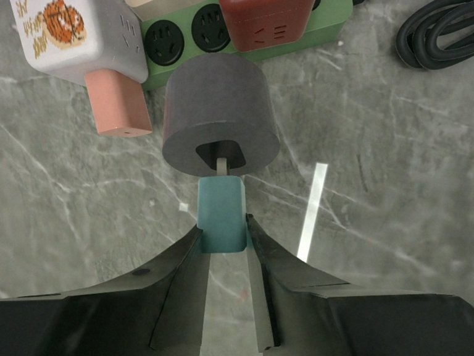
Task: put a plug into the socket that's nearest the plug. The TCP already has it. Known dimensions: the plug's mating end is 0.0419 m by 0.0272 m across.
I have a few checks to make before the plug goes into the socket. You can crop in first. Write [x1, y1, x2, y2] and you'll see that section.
[150, 90, 340, 280]
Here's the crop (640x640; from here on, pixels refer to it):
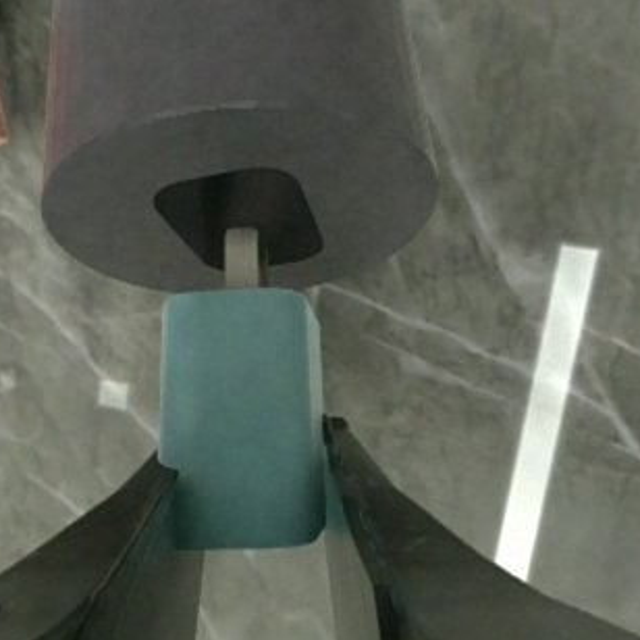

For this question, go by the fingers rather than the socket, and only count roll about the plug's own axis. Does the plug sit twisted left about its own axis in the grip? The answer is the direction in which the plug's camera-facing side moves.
Yes

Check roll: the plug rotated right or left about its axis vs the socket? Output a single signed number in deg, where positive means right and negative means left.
5

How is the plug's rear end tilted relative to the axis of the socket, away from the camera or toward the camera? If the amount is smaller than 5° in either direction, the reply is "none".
Away

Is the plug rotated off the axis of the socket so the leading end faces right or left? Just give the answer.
Right

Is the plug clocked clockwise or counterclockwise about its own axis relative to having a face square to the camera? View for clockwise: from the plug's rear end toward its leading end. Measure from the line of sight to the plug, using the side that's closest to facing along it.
Counterclockwise
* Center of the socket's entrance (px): (246, 227)
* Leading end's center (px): (247, 238)
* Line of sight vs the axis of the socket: 63°
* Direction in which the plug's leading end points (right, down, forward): [-0.02, -0.97, 0.23]
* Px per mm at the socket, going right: 4.7
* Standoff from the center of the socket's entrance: 2.7 mm
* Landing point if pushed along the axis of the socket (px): (246, 226)
